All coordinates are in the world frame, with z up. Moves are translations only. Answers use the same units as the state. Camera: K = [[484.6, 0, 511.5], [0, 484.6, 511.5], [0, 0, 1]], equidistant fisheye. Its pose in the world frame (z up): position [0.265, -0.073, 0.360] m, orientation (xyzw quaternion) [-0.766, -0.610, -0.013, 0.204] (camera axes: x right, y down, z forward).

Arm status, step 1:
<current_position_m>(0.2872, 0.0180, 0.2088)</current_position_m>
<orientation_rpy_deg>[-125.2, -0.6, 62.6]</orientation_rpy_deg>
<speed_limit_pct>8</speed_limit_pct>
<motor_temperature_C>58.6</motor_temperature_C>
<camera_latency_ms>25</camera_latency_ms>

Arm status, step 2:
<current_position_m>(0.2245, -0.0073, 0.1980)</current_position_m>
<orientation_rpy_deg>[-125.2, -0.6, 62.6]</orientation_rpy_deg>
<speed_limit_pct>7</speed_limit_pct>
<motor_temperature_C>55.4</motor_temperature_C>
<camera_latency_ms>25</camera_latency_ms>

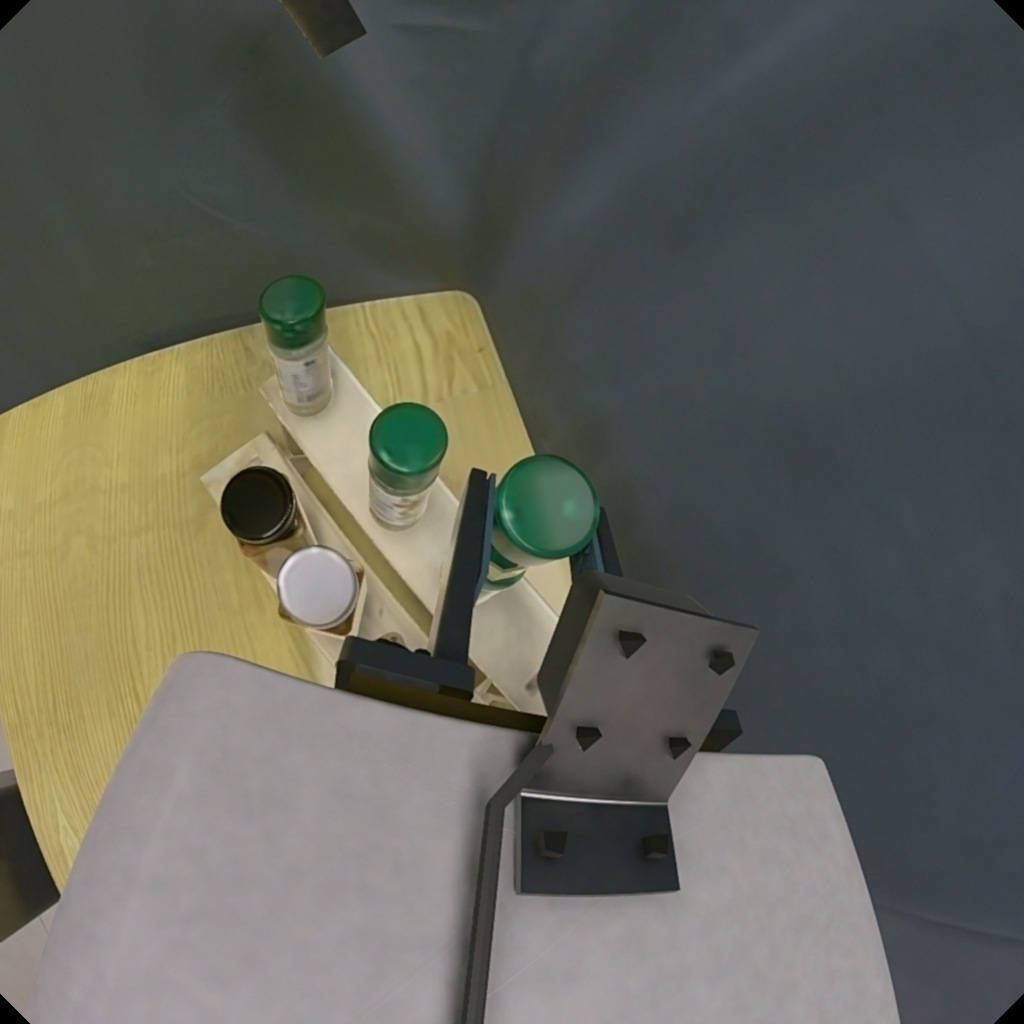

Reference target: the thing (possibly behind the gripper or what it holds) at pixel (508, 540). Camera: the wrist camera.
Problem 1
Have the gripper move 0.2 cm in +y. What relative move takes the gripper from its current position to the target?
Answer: (0.0000, 0.0020, 0.0000)

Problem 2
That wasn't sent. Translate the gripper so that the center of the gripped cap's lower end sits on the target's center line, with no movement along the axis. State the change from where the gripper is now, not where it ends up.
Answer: (0.0000, 0.0000, 0.0000)

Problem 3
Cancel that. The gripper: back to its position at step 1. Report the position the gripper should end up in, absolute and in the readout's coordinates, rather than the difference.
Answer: (0.2872, 0.0180, 0.2088)
